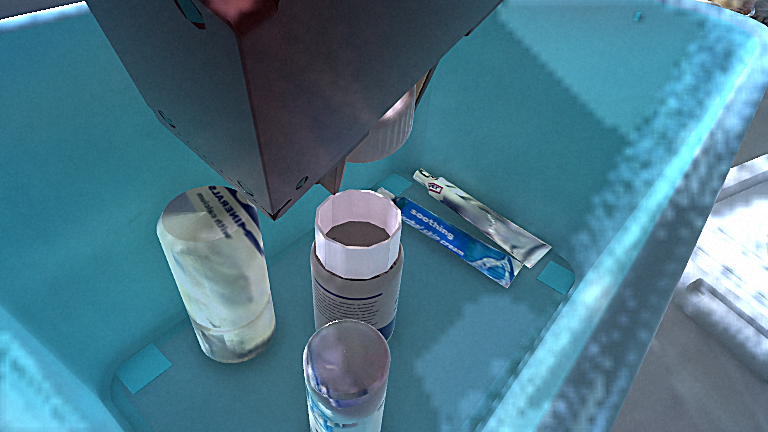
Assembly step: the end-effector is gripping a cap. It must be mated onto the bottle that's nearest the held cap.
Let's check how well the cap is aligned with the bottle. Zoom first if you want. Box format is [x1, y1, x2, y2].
[200, 50, 480, 330]
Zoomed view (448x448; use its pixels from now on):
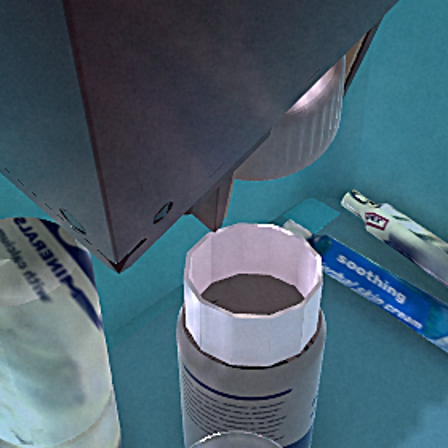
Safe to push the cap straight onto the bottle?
No. Tilt the cap's rear end 3° right and 22° away from the camera, pivoting on its lower end. Move the cap 22.3 mm towards the camera. Then push it straight on.
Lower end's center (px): (255, 109)
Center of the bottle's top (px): (253, 268)
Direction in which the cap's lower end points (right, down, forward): [-0.02, 0.42, 0.91]
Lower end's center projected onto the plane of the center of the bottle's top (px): (252, 218)
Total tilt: 22°
